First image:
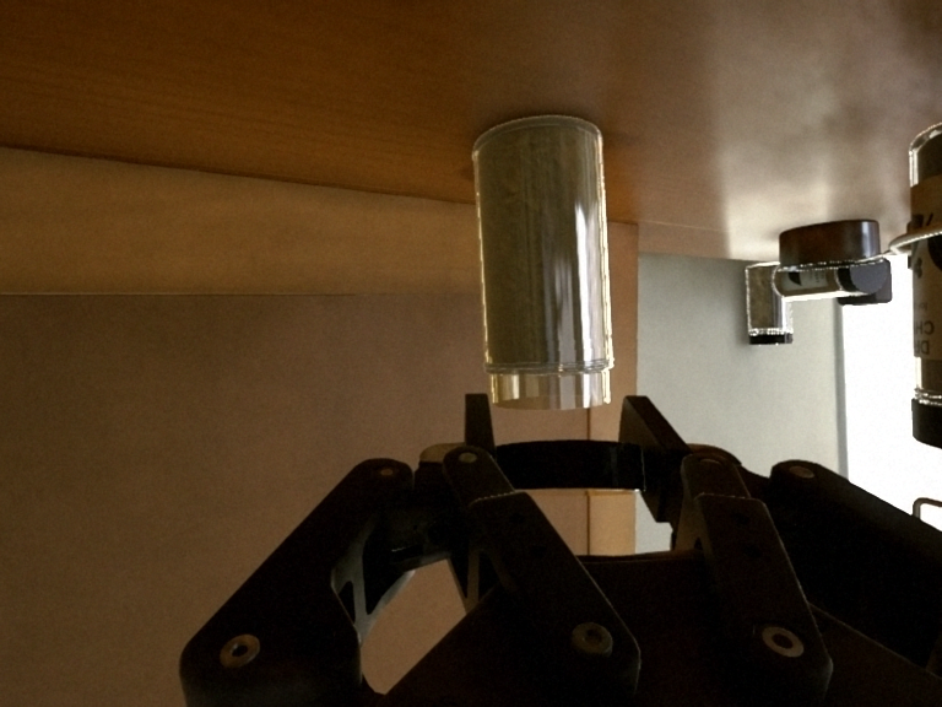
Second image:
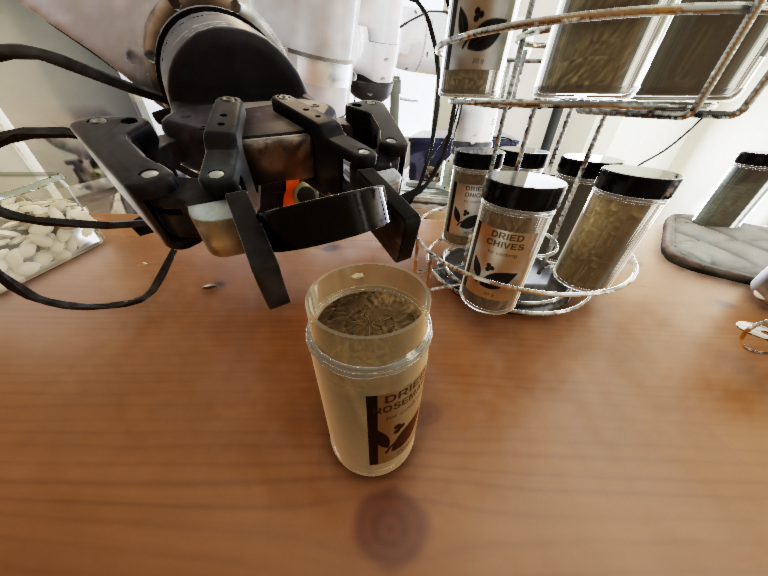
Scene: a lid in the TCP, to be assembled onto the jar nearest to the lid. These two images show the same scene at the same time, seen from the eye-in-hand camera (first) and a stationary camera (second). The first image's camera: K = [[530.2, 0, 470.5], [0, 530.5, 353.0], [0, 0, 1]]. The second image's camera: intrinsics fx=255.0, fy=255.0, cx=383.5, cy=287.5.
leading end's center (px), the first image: (562, 450)
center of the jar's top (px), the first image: (549, 402)
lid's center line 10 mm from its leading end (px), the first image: (564, 484)
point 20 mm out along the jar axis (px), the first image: (552, 459)
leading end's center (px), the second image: (331, 233)
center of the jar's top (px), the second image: (368, 293)
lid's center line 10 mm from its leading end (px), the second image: (323, 205)
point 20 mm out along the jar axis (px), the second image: (366, 235)
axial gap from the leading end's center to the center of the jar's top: 11.2 mm
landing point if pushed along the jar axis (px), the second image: (334, 260)
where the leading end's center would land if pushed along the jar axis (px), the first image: (560, 412)

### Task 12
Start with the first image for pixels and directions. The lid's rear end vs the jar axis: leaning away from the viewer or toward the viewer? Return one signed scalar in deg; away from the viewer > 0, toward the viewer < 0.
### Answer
-19

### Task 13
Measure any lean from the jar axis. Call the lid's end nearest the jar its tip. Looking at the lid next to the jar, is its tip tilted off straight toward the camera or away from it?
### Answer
Its tip is tilted off away from the camera.

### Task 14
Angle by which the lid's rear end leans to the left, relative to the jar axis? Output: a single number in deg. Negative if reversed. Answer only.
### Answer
0

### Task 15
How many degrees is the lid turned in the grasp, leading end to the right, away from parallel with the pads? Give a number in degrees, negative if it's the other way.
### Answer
0

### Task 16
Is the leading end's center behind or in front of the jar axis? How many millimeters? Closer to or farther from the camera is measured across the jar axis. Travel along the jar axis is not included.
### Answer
25.8 mm in front

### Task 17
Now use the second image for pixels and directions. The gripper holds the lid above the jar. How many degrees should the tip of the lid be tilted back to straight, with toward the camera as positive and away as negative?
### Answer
-16°

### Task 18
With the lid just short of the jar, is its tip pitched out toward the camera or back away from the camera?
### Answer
Out toward the camera
